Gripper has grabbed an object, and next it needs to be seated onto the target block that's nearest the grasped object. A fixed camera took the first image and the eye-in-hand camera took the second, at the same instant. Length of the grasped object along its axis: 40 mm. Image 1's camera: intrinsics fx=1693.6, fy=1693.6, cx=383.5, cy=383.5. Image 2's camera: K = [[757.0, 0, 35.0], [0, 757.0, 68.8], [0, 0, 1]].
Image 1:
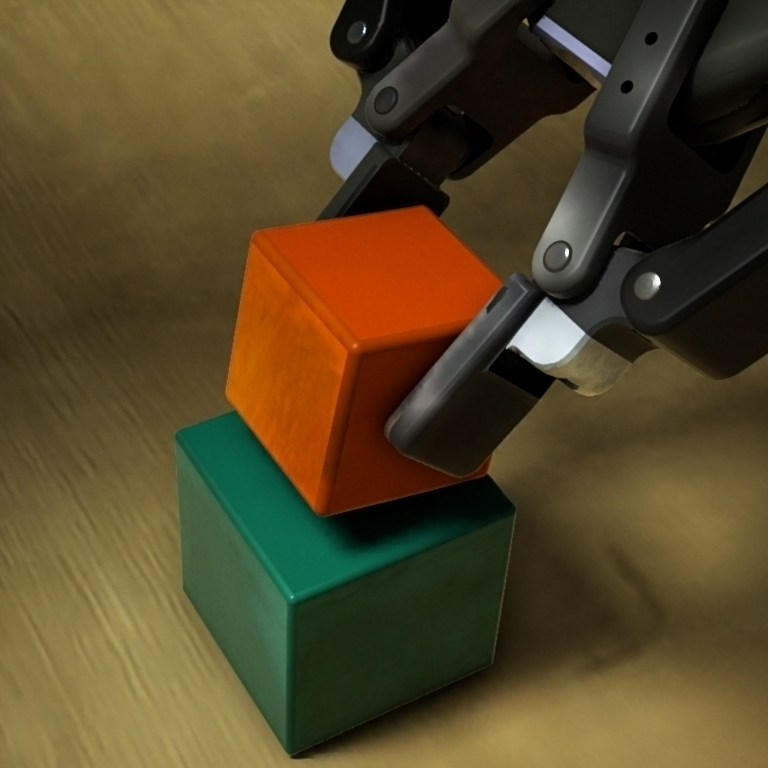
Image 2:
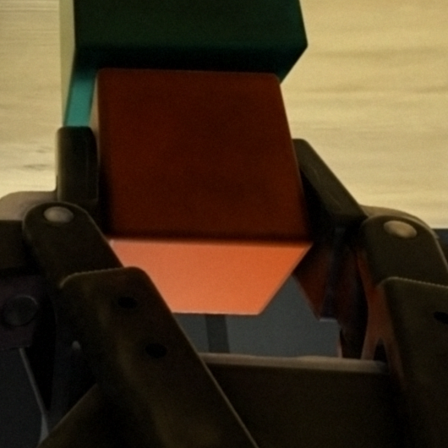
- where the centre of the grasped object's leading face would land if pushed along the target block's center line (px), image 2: (170, 92)
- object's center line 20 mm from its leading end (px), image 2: (181, 193)
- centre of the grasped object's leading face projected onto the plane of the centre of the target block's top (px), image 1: (353, 460)
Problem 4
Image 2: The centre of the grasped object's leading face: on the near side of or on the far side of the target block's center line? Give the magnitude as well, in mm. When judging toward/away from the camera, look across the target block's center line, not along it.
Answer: 2.8 mm to the near side
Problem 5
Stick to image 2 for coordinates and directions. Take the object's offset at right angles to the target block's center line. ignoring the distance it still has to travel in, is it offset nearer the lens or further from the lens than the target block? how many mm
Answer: nearer the lens, 2.8 mm
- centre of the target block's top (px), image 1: (343, 467)
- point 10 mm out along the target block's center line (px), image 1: (345, 432)
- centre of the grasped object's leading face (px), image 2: (173, 116)
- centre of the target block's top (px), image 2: (171, 97)
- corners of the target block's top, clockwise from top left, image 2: (74, 47), (311, 47), (247, 135), (61, 136)
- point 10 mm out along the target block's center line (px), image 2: (175, 135)
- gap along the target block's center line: 6.4 mm
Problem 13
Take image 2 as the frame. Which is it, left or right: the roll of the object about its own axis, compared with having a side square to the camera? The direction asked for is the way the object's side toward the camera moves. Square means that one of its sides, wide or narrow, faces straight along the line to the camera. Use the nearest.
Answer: right
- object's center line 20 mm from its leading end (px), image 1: (373, 356)
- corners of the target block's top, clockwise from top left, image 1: (171, 429), (388, 350), (521, 507), (290, 603)
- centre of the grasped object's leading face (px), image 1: (354, 438)
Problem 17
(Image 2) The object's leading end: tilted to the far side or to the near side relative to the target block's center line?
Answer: far side
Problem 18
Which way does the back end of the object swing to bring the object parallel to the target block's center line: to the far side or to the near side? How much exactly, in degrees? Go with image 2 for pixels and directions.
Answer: 10.7 degrees to the far side
